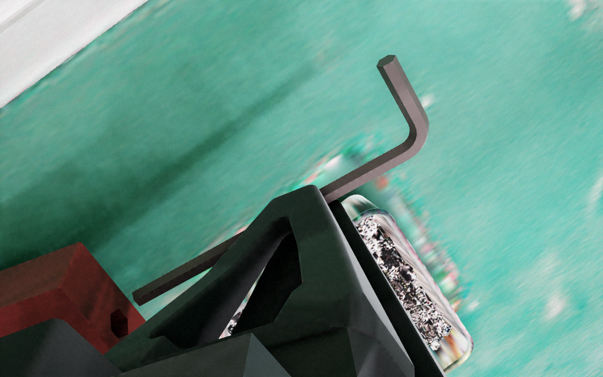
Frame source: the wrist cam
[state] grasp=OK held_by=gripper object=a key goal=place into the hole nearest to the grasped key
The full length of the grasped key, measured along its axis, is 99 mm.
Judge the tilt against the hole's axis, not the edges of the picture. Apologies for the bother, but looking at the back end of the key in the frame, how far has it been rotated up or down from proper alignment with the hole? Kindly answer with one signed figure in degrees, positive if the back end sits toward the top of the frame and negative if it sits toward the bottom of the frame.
+10°

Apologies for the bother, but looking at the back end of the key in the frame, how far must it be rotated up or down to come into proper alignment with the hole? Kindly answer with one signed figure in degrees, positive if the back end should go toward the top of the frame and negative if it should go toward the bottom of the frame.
-10°

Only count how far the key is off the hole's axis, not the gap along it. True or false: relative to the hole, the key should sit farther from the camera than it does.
False

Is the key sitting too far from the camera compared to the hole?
Yes

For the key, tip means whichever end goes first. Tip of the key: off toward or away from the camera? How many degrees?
Toward, 3°

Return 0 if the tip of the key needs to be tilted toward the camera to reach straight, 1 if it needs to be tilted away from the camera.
1

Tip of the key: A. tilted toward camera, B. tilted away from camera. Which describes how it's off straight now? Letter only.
A

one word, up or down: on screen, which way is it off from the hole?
up

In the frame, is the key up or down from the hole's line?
It's up from the line in the frame.

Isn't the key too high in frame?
Yes
